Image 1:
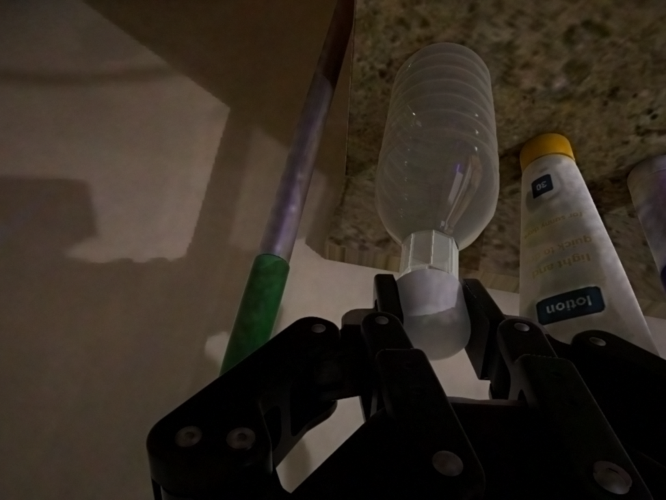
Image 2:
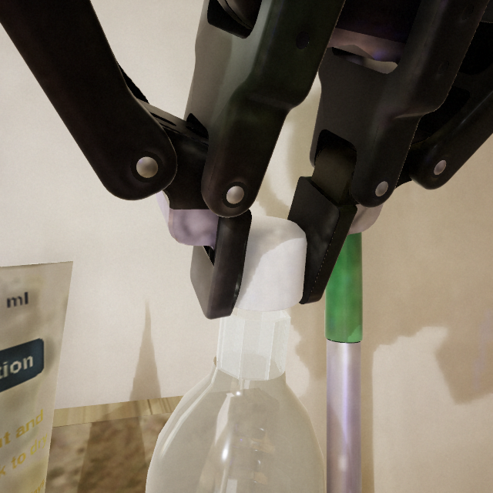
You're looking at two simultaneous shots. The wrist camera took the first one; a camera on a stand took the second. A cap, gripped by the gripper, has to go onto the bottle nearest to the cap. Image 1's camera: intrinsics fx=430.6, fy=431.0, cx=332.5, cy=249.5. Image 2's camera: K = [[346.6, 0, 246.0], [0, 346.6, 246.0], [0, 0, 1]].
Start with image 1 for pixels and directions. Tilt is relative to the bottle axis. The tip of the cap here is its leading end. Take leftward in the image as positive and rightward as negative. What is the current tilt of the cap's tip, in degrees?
10°
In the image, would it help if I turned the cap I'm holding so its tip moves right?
Yes
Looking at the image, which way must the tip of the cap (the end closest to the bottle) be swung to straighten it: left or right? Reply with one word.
right
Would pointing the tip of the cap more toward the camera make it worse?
No
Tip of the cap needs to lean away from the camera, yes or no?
No
